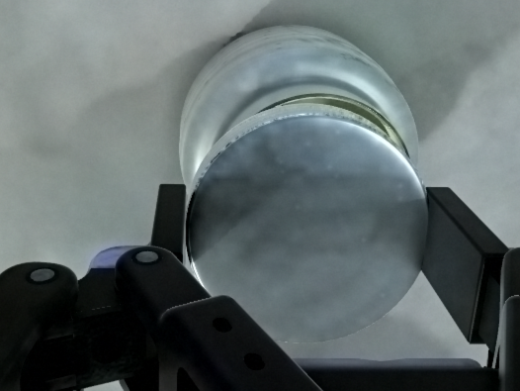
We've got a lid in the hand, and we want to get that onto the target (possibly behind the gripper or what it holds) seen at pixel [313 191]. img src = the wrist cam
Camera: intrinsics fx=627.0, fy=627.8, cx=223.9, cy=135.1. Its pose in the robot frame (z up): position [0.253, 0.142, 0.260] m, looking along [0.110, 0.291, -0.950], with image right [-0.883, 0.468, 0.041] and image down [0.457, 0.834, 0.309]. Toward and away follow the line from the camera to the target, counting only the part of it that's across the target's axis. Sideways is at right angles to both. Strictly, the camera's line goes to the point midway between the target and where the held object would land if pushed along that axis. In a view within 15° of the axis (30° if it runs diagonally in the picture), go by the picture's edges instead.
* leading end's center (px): (302, 216)
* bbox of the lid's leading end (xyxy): [186, 102, 416, 320]
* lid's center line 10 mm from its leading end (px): (307, 230)
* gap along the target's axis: 12 mm
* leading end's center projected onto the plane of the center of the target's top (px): (296, 199)
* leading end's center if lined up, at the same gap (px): (321, 208)
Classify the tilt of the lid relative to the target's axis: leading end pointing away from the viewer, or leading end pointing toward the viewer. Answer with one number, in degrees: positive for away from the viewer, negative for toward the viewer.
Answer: 3.9
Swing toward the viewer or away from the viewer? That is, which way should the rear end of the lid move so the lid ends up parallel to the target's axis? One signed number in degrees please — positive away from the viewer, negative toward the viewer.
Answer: 3.9
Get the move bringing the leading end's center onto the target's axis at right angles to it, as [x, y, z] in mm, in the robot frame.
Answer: [-5.7, 0.3, 0.0]
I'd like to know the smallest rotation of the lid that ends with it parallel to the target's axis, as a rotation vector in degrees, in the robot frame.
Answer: [-4, 1, 0]
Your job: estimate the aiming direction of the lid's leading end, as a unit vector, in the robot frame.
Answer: [0.01, 0.07, -1.00]
